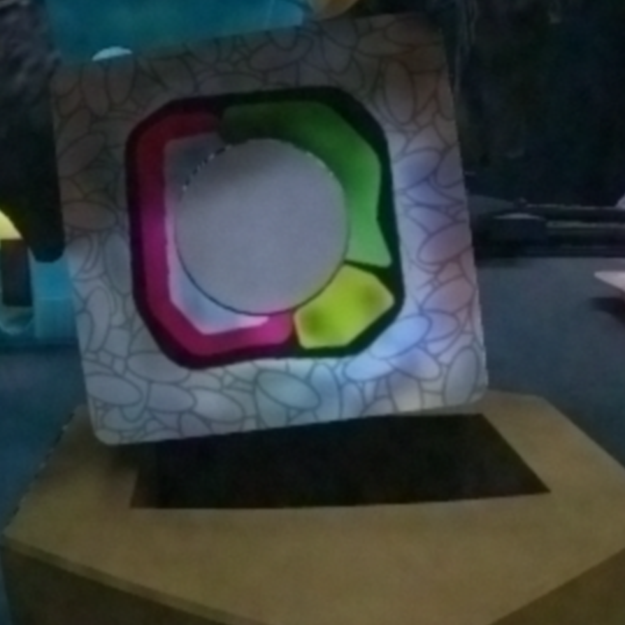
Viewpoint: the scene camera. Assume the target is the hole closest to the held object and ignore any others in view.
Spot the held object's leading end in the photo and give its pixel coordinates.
(295, 406)
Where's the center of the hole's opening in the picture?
(332, 455)
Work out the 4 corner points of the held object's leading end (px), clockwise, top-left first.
(95, 447), (150, 407), (457, 370), (489, 401)
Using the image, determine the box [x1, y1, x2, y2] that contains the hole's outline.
[127, 412, 553, 510]
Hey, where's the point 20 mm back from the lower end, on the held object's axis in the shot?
(270, 214)
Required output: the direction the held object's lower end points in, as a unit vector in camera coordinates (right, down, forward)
[0.13, 0.99, 0.08]
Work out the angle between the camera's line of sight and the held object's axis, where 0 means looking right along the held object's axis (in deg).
80
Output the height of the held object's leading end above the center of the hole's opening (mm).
4.1
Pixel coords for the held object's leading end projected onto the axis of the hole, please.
(333, 417)
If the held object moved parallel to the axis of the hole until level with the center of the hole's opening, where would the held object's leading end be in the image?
(295, 443)
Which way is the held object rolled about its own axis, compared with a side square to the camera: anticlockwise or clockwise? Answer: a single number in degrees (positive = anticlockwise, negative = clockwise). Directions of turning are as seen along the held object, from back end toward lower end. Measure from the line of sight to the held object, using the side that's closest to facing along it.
-5
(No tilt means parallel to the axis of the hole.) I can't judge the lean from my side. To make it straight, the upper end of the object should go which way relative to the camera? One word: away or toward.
toward
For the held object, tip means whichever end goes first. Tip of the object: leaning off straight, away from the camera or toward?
Toward
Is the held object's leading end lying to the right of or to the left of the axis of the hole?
left
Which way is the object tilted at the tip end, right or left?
Right
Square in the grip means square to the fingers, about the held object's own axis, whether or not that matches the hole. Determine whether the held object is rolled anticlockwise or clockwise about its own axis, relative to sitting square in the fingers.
anticlockwise
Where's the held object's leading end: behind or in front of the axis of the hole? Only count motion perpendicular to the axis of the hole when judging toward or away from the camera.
behind
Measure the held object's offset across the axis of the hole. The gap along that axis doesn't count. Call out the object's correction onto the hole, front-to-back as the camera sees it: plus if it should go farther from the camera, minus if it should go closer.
-3.4 mm
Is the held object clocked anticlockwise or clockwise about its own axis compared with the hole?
clockwise
